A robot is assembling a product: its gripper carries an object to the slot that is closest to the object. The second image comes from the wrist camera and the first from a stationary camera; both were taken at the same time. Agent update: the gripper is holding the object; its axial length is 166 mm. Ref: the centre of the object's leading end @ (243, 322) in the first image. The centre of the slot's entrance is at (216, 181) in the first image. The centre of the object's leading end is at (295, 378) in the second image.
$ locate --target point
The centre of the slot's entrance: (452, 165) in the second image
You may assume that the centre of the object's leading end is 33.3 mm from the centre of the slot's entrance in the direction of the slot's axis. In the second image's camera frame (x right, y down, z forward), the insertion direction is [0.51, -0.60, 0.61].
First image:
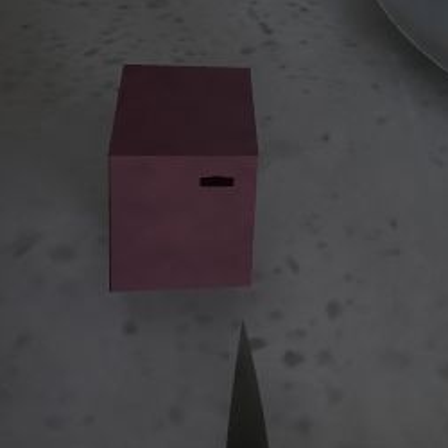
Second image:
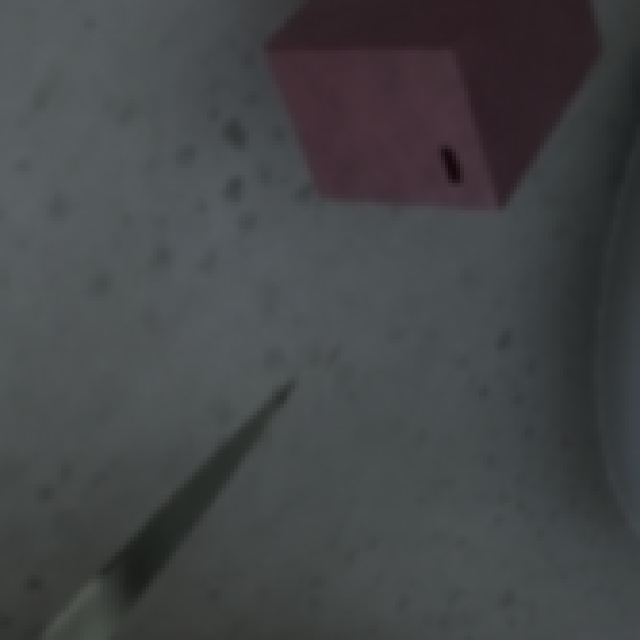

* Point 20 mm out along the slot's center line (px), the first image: (218, 249)
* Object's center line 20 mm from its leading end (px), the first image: (246, 432)
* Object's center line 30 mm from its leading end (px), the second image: (117, 590)
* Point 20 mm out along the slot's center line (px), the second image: (373, 275)
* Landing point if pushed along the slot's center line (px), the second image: (434, 186)
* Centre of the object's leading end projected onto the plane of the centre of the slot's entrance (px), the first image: (236, 198)
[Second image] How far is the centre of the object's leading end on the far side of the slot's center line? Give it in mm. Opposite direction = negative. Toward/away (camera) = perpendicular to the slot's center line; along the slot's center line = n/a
4
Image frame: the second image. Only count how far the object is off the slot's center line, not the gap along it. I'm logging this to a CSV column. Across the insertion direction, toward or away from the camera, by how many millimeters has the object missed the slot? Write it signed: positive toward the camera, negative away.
-4
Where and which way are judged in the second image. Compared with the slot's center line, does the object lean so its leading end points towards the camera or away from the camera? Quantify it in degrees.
Towards, 1.7 degrees
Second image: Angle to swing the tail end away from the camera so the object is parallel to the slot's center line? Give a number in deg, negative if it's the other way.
-1.7
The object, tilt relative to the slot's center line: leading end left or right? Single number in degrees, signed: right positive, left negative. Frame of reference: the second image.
2.8
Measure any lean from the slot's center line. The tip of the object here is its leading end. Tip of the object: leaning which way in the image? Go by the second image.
Right
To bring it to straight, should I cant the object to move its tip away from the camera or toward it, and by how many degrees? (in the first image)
Tip away from the camera, 3.2°
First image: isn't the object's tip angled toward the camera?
yes
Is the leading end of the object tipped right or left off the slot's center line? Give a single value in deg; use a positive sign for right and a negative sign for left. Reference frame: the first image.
0.8
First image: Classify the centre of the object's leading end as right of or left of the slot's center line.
Right
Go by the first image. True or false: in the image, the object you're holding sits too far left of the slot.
False
